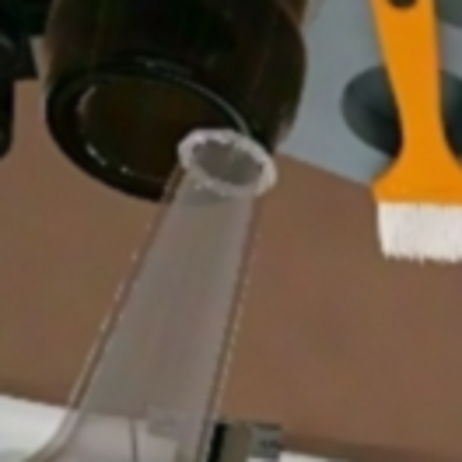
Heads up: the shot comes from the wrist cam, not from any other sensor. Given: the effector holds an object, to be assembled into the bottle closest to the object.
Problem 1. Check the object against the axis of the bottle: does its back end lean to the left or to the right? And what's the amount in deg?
4.2° left
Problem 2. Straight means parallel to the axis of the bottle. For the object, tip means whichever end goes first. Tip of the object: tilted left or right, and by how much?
Right by 4.2°
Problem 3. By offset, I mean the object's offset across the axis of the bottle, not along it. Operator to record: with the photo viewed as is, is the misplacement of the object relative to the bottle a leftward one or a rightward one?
Rightward
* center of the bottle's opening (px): (156, 138)
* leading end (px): (229, 158)
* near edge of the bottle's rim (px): (166, 88)
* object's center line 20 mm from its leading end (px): (184, 288)
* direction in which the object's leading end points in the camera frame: [0.19, -0.86, 0.48]
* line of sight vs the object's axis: 54.3°
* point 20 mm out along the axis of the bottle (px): (120, 269)
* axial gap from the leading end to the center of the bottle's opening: 1.6 mm
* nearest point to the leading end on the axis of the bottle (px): (153, 148)
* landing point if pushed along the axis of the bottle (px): (231, 148)
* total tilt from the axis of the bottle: 4.4°
